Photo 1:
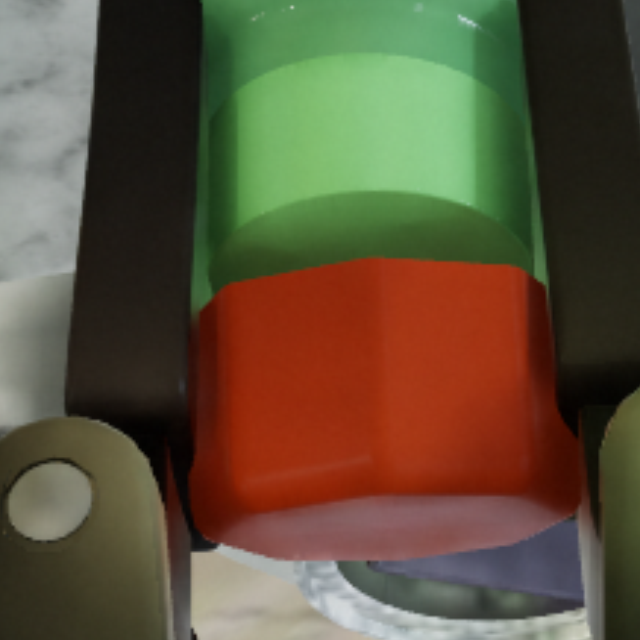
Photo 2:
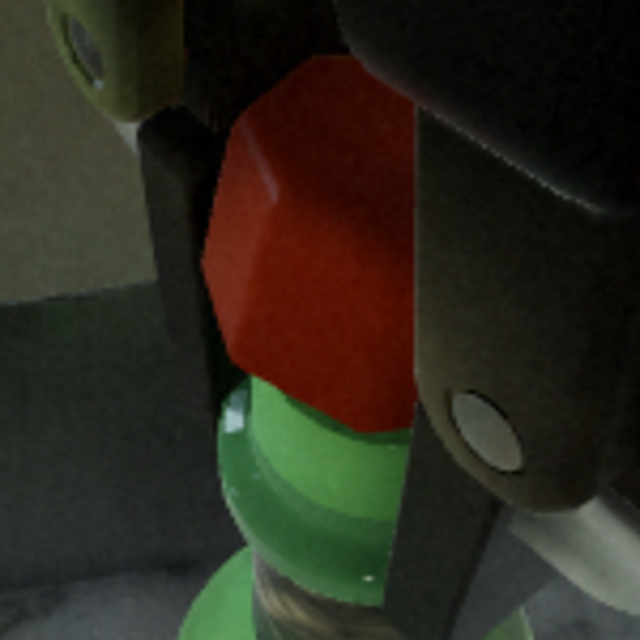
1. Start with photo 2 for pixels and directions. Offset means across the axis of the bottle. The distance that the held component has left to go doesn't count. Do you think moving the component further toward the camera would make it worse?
Yes
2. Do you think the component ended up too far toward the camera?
Yes
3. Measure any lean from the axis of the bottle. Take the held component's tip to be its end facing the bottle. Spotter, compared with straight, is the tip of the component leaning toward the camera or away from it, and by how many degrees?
Toward the camera, 12.2°
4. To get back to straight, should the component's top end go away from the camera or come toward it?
Toward
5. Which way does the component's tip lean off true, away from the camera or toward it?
Toward
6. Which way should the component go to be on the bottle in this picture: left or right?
right
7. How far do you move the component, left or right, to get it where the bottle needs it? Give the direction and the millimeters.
2.1 mm right
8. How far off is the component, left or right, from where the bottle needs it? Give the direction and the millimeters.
2.1 mm left
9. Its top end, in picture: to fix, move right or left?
left
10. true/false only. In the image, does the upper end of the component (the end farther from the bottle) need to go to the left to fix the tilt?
true
